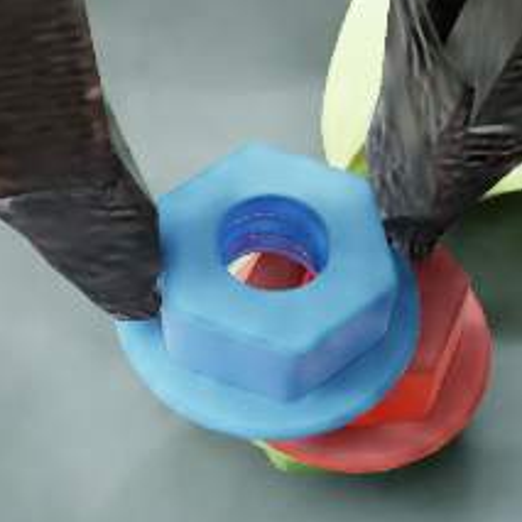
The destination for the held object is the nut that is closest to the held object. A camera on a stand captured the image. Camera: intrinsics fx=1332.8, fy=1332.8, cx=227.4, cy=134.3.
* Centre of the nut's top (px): (355, 286)
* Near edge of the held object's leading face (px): (255, 444)
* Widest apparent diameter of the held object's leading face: 304 px
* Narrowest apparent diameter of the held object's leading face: 261 px
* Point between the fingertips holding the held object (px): (264, 271)
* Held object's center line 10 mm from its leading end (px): (271, 256)
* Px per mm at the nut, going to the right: 8.6
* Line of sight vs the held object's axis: 31 degrees
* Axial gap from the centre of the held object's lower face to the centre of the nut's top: 0.001 m
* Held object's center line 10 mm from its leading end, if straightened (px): (267, 252)
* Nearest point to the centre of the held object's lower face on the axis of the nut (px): (356, 279)
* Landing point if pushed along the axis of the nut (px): (266, 311)
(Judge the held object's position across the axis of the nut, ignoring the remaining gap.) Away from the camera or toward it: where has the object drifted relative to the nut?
Toward it
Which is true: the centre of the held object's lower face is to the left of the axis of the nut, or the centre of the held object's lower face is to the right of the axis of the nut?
Left
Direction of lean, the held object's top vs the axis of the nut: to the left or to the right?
Right
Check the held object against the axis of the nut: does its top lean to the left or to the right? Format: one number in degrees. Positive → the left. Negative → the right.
-3
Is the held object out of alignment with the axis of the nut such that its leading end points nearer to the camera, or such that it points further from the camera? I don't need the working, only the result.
Further
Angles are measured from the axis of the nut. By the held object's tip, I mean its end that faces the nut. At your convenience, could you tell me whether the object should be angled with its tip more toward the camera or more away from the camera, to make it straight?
Toward
